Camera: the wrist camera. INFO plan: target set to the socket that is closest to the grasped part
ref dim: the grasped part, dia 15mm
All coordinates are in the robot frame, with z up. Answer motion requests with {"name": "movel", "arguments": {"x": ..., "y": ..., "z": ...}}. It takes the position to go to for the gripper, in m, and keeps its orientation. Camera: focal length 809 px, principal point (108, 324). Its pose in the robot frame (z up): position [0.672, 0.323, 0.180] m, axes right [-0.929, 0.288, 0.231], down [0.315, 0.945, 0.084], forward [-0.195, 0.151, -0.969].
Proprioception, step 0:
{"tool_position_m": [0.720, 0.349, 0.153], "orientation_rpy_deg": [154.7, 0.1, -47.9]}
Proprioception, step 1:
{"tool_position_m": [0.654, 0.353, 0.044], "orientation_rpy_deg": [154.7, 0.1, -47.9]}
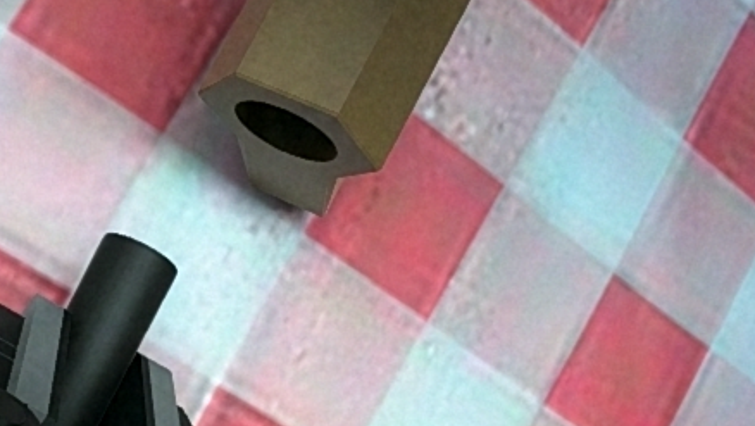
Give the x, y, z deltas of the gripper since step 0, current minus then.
[-0.066, 0.004, -0.109]
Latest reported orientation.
[154.7, 0.1, -47.9]
